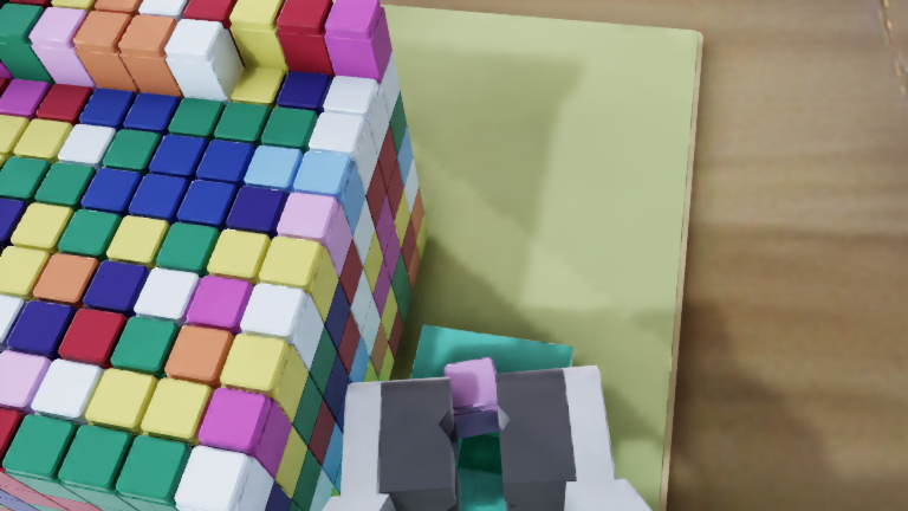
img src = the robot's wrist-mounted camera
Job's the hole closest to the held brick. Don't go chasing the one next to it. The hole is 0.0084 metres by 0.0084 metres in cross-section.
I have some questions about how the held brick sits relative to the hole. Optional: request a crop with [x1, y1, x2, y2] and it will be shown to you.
[390, 330, 570, 510]
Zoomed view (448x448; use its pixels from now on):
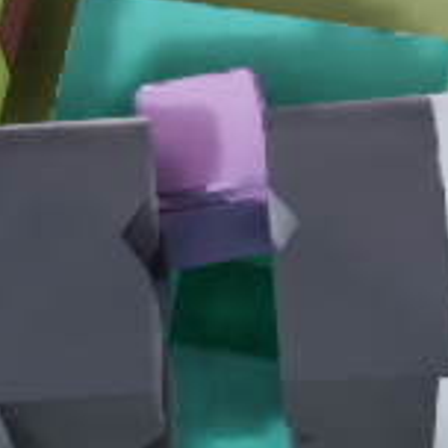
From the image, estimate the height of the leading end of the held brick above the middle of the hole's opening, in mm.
7.0 mm
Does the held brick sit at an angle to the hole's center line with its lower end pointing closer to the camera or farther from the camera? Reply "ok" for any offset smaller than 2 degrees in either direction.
ok
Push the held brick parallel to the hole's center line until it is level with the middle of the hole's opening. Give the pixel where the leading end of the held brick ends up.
(221, 244)
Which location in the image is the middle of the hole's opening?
(226, 287)
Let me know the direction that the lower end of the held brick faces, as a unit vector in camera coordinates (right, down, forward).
[0.08, 0.54, 0.84]
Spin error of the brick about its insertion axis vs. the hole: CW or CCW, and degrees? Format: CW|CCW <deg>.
CCW 21
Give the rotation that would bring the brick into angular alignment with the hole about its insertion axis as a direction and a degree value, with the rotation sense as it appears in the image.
clockwise 21 deg
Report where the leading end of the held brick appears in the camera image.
(215, 204)
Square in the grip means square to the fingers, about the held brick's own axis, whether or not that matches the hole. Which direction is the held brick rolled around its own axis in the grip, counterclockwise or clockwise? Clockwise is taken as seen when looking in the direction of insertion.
Counterclockwise
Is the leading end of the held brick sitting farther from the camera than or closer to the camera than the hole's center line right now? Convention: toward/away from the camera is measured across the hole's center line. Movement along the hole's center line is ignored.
Farther
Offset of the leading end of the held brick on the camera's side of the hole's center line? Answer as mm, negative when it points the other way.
-3.0
